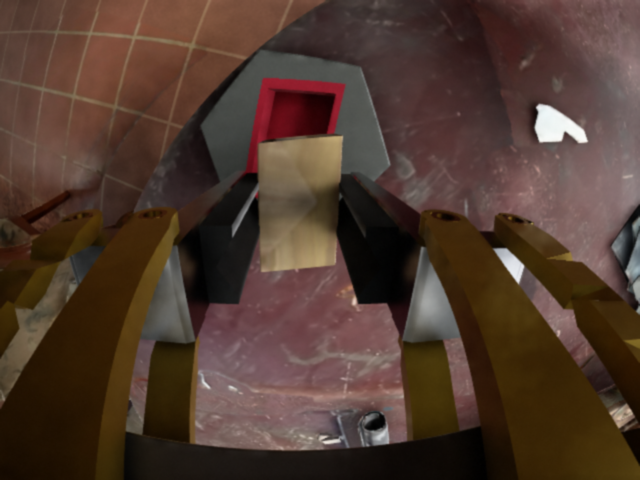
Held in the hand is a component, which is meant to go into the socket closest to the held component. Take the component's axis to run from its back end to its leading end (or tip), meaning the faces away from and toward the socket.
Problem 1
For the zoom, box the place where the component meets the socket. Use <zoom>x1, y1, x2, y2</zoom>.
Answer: <zoom>150, 0, 490, 340</zoom>
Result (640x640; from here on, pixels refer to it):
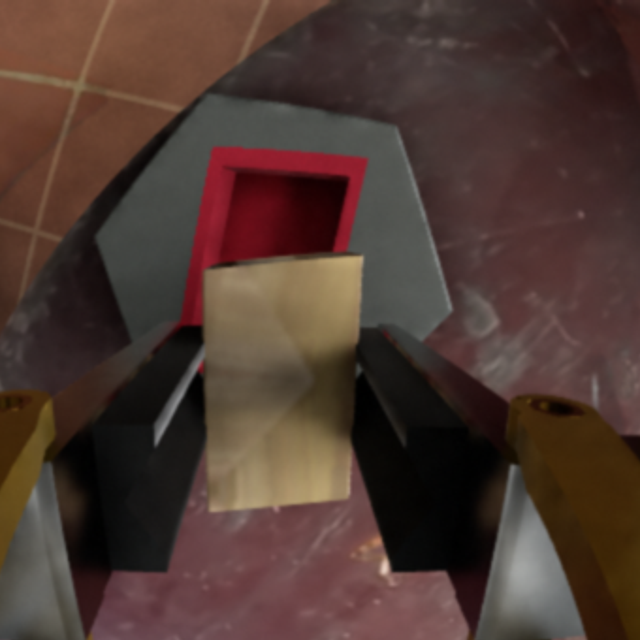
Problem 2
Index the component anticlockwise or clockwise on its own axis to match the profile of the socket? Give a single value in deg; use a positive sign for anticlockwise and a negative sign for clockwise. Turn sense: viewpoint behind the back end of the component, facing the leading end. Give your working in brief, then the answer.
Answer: Across its leading end, its midline runs from [217, 359] to [341, 361]
Matched to the socket, that would run from [218, 348] to [339, 371]
So it's rolled about 10° anticlockwise
=> -10
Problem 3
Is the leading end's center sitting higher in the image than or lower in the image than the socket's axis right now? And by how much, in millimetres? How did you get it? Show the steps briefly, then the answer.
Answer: Leading end at [279, 359], socket at [264, 266]
Gap along the axis ≈ 26.2 mm
Pushed straight in, it lands at [295, 340]
Its miss has a component of 74.5 px toward the bottom of the picture
Scale that way ≈ 3.49 px/mm
Offset = 74.5 / 3.49 = 21.3 mm
=> Lower, 21.3 mm
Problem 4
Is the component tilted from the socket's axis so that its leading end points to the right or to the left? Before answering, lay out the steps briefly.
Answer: Leading end at [279, 359]
20 mm back along its center line: [279, 380]
If it were straight, that would be at [262, 380]
The difference has a component of 16.6 px to the right
At about 4.7 px/mm, that's 16.6 / 4.7 = 3.5 mm
Its back end leans asin(3.5 / 20) = 10° that way, so its leading end points to the left
=> Left
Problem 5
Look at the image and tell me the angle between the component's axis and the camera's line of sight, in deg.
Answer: 12°
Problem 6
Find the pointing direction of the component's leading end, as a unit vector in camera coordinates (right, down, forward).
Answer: [-0.07, -0.36, 0.93]
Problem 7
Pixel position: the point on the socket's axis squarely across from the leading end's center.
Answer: [241, 272]
